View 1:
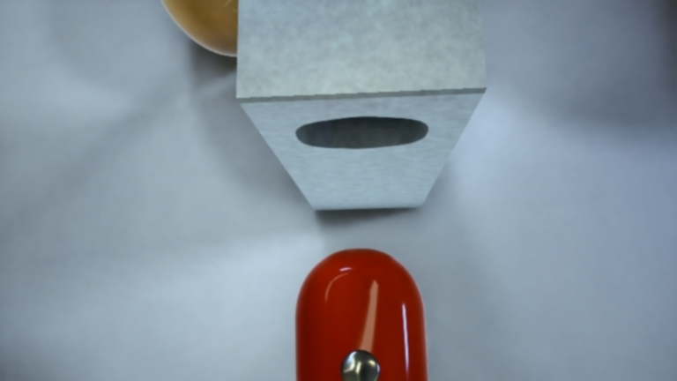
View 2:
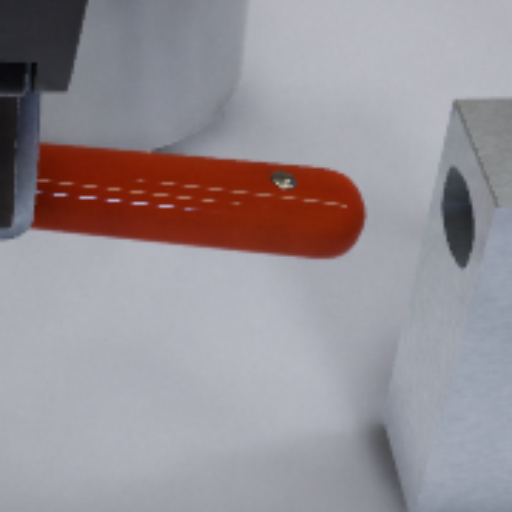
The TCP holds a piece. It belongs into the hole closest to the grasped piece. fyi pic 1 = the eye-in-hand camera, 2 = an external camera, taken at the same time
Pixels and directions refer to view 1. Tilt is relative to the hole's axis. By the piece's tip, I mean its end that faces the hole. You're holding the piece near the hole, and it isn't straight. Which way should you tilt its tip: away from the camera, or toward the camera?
toward
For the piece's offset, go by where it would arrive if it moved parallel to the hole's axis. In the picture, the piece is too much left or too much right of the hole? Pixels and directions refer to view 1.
Too much left
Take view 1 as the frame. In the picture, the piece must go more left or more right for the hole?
More right
